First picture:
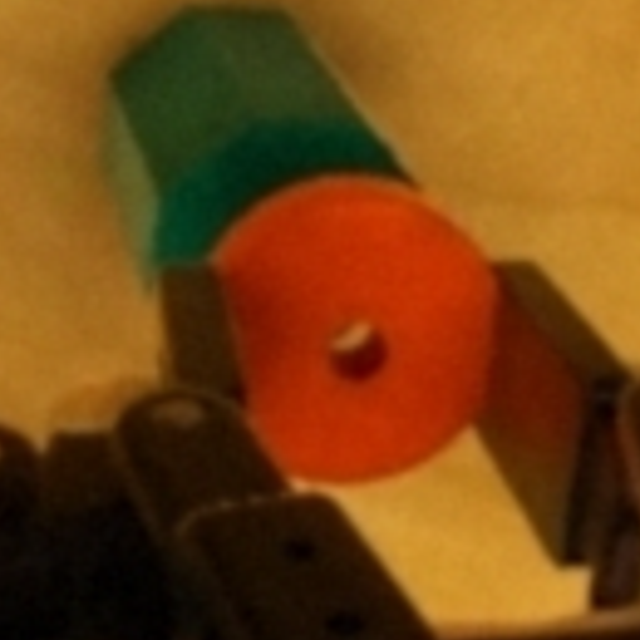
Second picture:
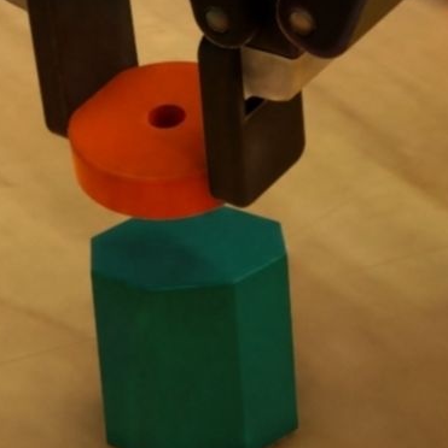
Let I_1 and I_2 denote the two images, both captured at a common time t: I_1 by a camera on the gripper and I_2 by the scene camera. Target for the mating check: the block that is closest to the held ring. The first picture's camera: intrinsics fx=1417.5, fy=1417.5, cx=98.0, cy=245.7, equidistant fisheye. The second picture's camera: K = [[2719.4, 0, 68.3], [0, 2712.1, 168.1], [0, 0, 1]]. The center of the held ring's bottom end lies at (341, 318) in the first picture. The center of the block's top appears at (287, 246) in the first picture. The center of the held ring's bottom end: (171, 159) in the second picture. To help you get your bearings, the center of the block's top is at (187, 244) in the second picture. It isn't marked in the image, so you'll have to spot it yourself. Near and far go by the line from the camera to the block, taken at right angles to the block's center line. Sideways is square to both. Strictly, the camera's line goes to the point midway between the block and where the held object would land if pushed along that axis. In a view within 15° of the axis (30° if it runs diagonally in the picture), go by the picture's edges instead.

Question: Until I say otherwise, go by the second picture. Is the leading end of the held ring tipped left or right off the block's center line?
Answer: right

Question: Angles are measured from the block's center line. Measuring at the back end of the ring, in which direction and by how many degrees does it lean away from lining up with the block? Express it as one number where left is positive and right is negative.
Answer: +2°

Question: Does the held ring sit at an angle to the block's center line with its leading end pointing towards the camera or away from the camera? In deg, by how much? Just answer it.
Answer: away, 16 deg

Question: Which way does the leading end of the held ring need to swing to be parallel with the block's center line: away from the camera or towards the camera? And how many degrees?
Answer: towards, 16 deg

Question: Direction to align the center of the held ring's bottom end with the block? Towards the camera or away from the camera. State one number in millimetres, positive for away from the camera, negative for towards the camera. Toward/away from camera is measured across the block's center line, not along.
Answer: -0.7
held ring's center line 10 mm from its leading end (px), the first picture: (357, 350)
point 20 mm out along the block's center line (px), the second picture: (179, 148)
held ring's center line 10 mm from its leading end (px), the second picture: (165, 117)
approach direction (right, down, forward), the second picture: [0.09, 0.92, 0.38]
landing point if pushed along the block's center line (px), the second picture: (178, 244)
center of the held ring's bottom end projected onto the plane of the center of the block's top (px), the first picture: (300, 241)

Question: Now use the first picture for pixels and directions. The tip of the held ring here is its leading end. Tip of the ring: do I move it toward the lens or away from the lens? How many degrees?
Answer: Toward the lens, 16°

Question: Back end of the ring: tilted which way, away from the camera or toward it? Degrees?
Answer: Toward the camera, 16°
